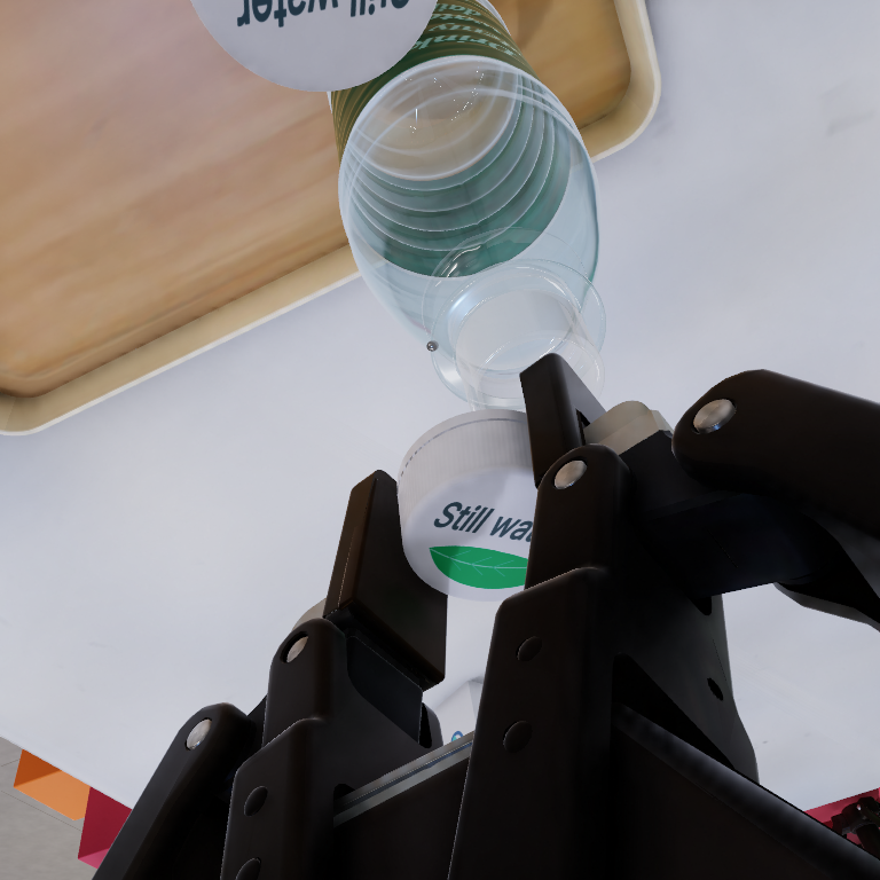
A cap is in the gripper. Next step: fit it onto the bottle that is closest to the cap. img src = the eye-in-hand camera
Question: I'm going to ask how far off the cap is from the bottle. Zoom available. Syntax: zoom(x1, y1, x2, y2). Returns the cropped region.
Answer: zoom(250, 200, 680, 630)
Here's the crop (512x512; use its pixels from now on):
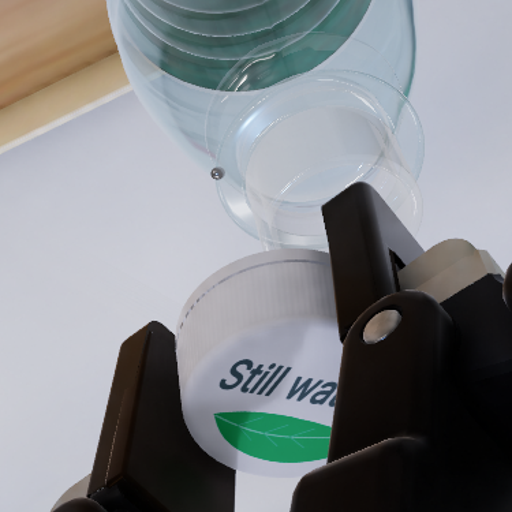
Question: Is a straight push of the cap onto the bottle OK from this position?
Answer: No. Swing the cap's rear end 3° right and 5° farther from the camera, pivoting on its leading end. Move the cap 13.4 mm right and 8.6 mm closer to the camera. Then slide it straight on.
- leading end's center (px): (283, 334)
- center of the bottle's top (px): (343, 226)
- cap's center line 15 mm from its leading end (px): (295, 404)
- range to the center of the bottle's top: 15.1 cm
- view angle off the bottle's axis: 41°
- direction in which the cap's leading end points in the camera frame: [-0.07, -0.62, 0.78]
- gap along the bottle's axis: 9.6 mm
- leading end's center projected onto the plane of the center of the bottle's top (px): (272, 291)
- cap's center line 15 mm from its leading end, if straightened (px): (303, 408)
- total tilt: 6°
